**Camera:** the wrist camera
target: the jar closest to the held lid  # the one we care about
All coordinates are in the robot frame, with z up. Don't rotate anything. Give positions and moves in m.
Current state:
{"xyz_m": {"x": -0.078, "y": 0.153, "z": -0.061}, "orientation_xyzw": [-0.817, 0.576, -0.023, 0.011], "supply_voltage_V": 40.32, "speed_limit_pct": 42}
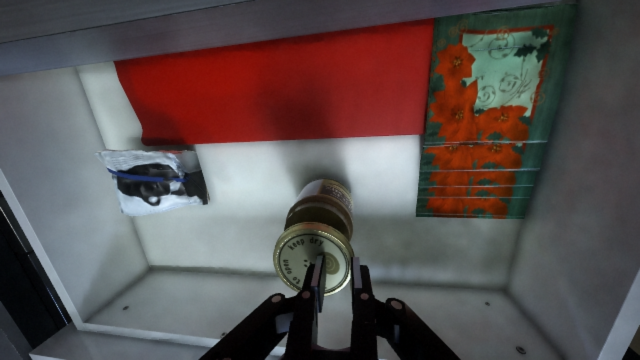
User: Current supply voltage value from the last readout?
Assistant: 40.32 V
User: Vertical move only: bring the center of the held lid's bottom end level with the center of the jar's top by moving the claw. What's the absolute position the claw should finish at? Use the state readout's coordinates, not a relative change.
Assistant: {"x": -0.078, "y": 0.153, "z": -0.084}
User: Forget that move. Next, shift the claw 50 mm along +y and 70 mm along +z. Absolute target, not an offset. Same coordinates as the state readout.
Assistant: {"x": -0.078, "y": 0.203, "z": 0.009}
